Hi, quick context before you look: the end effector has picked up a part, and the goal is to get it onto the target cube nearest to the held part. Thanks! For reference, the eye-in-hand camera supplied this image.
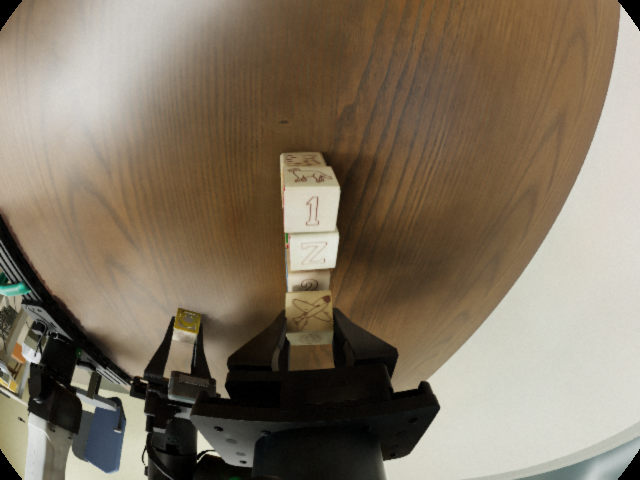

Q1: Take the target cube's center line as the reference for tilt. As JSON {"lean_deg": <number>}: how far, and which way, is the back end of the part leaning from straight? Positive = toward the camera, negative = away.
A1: {"lean_deg": -10}
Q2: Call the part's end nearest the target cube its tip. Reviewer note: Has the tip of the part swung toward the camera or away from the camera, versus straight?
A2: The tip has swung 10° toward the camera.
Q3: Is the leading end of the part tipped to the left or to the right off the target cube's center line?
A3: right
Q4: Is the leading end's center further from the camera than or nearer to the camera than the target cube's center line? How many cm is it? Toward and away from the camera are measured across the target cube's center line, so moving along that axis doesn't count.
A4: further, 0.61 cm
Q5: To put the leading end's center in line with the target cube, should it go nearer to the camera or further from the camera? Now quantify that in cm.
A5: nearer, 0.61 cm
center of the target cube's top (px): [308, 289]
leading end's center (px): [309, 299]
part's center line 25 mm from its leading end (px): [310, 332]
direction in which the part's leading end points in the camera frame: [-0.04, -0.77, 0.64]
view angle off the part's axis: 63°
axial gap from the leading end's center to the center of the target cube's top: 0.52 cm
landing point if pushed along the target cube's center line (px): [308, 294]
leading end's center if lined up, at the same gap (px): [309, 294]
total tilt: 12°
